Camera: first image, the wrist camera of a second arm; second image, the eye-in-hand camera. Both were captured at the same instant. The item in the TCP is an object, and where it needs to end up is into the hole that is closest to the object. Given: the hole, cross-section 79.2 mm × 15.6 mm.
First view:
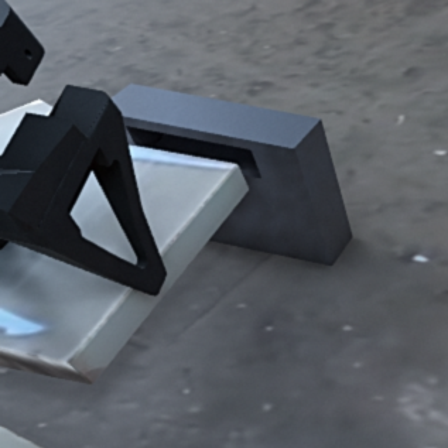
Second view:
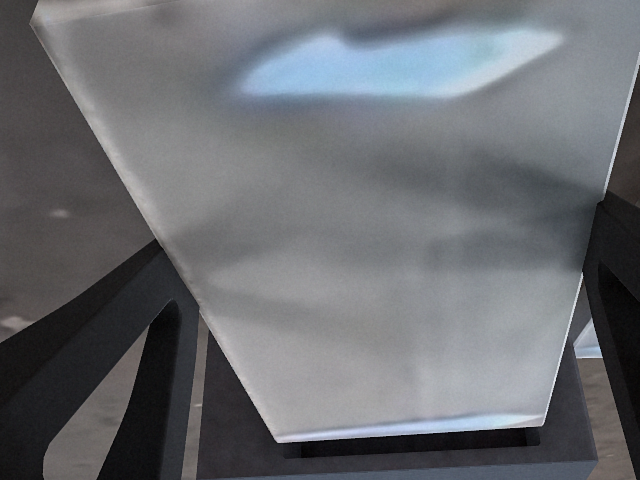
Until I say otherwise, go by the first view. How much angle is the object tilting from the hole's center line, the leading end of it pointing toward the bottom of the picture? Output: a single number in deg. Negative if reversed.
-3

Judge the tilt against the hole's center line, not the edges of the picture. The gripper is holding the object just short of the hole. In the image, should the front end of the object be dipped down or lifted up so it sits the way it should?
down

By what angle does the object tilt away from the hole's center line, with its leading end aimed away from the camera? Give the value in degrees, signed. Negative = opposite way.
-2
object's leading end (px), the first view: (182, 165)
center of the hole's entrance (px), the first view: (194, 152)
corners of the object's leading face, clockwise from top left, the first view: (112, 139), (238, 163), (250, 189), (129, 166)
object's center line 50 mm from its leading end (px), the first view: (134, 219)
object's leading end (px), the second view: (403, 412)
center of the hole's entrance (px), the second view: (406, 427)
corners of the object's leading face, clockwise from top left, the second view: (277, 398), (532, 380), (541, 428), (275, 444)
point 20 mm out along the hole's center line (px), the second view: (402, 406)
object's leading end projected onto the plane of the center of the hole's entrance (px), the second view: (406, 425)
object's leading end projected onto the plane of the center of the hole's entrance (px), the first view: (194, 153)
